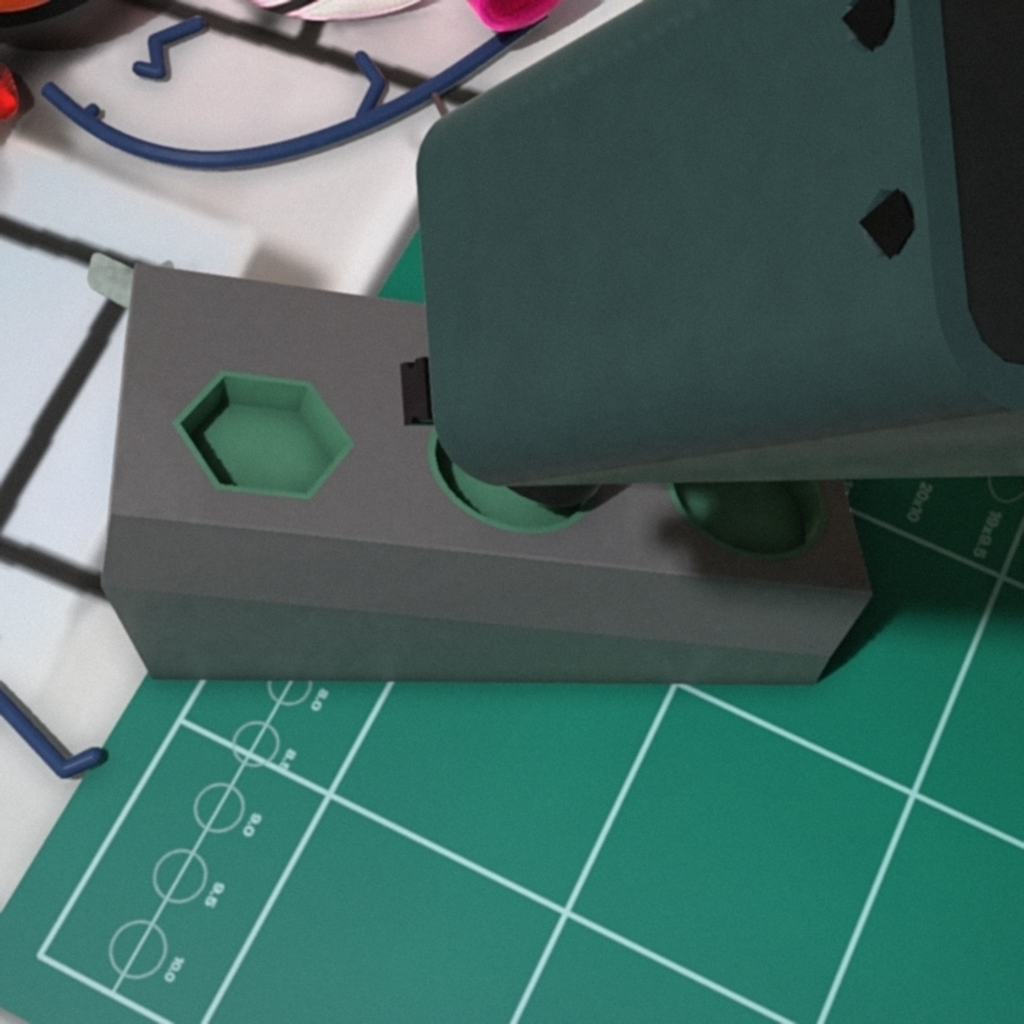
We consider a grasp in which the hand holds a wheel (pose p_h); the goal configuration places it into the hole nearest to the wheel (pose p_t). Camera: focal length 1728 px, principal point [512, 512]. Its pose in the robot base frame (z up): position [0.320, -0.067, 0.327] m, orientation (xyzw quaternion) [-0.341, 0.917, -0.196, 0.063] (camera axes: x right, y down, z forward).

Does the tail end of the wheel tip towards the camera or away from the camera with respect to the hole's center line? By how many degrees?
Away, 10°
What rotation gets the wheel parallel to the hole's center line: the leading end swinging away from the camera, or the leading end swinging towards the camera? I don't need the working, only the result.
Away
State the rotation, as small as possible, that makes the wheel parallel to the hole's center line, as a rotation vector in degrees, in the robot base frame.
[-11, 2, 1]
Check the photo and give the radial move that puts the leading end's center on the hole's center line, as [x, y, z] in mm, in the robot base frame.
[3.4, -0.3, -0.1]
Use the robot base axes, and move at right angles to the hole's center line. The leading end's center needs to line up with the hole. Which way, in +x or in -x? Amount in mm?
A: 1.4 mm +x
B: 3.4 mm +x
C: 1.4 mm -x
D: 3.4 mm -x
B
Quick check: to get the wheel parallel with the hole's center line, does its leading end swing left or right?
Right
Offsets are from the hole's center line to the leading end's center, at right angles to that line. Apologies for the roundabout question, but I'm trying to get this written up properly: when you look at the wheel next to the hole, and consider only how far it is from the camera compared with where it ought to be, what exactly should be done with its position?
Move it farther from the camera
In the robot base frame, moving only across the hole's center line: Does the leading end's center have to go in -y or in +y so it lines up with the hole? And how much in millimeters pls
-y, 0.3 mm
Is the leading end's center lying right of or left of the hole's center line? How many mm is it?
Right, 3.1 mm
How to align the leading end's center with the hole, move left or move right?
Left
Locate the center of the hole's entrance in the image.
[514, 463]
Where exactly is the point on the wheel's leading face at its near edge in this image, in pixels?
[520, 498]
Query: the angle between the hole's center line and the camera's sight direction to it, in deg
44°
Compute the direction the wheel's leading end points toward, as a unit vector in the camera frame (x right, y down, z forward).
[-0.40, 0.69, 0.60]
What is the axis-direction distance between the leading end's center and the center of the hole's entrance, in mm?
4.7 mm
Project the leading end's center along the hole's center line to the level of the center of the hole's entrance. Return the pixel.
[527, 476]
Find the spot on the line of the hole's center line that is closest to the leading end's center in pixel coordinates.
[520, 446]
